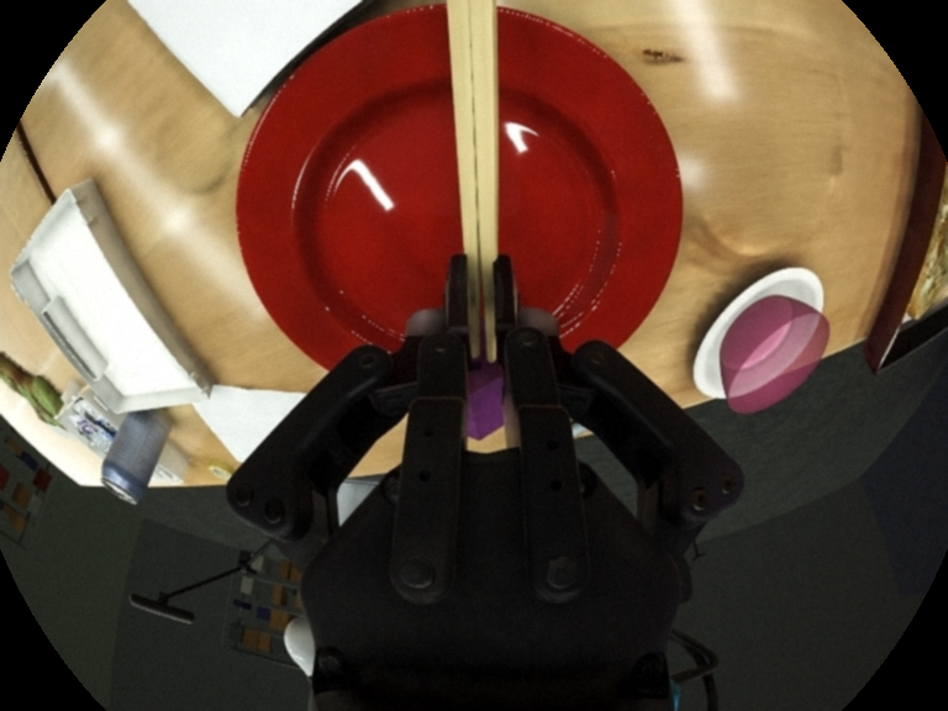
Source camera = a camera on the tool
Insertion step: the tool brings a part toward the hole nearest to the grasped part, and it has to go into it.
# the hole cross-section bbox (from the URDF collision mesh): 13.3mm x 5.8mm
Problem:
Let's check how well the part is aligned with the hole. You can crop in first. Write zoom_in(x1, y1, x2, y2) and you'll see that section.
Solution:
zoom_in(430, 280, 560, 410)
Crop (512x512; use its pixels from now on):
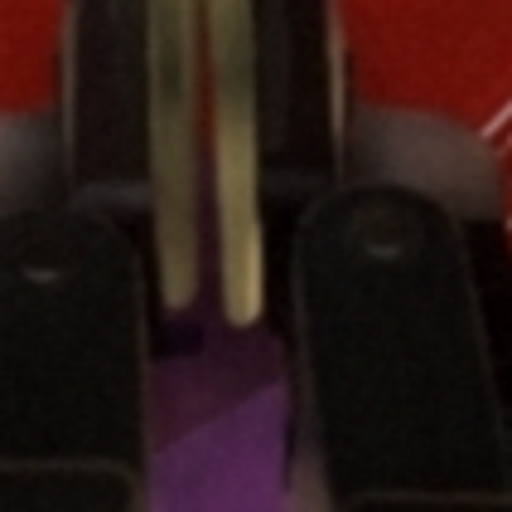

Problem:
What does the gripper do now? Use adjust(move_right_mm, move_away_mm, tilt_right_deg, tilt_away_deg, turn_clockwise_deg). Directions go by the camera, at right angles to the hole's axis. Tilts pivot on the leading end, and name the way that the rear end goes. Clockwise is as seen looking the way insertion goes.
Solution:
adjust(-8.0, -0.5, -6, 2, -26)

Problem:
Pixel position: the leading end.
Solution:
[210, 303]

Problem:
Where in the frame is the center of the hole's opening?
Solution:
[147, 342]

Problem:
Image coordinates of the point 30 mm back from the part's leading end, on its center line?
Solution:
[205, 92]

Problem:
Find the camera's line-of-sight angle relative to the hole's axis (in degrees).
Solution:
44 deg

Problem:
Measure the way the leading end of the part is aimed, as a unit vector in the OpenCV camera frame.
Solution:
[0.04, 0.70, 0.72]

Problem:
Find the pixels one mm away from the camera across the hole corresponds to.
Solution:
6.2

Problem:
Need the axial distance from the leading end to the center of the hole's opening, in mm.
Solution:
3.7 mm

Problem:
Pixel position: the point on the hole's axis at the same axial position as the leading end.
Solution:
[143, 320]

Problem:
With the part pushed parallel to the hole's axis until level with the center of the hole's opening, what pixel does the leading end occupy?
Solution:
[214, 326]
